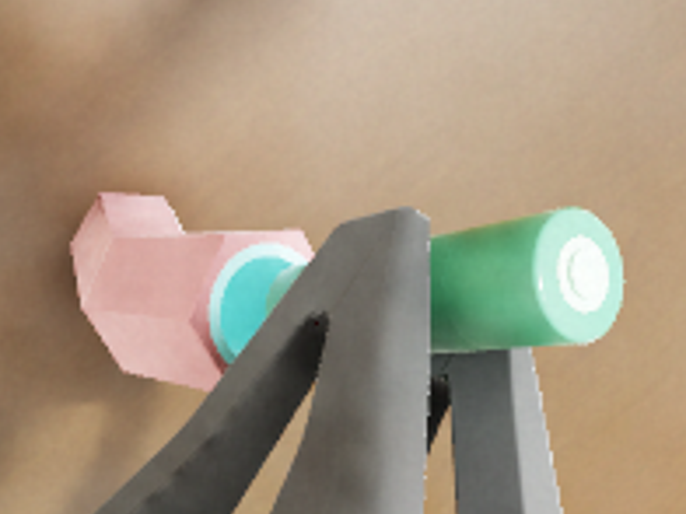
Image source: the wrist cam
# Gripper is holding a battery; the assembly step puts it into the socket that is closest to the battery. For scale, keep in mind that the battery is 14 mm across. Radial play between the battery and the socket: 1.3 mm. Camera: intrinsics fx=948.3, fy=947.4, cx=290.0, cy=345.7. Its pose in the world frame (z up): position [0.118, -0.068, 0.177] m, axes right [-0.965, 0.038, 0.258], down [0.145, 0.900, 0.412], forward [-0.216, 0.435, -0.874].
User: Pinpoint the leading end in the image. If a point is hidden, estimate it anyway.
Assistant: (303, 313)

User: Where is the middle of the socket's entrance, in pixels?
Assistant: (268, 312)

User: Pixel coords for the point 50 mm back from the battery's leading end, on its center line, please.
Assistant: (589, 273)

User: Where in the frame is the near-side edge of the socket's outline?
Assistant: (220, 307)

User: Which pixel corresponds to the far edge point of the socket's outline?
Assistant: (314, 316)

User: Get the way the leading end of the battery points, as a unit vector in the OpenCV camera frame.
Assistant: [-0.57, 0.05, 0.82]

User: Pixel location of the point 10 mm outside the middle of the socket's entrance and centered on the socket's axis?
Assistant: (308, 315)

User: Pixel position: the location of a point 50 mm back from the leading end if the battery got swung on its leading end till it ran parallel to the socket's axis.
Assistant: (591, 339)

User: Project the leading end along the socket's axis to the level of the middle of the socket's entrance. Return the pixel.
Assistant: (283, 311)

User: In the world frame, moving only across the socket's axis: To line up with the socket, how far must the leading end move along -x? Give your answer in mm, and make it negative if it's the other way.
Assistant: -2.4

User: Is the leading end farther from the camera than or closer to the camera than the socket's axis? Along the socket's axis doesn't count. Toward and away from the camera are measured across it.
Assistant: Farther

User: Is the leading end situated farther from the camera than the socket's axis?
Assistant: Yes

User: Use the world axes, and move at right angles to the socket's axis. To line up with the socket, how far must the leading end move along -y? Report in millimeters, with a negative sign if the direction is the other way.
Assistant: +0.6

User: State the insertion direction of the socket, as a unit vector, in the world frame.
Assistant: [0.36, 0.26, -0.89]

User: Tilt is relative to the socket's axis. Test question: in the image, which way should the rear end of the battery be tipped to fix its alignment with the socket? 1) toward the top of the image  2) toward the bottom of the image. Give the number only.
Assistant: 2

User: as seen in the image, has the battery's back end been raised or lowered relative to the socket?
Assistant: it's been raised.

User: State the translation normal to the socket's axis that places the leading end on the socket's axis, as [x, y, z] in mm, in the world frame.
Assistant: [2.4, -0.6, 0.8]

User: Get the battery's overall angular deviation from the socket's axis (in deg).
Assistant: 8°

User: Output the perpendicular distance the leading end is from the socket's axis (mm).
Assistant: 2.6 mm
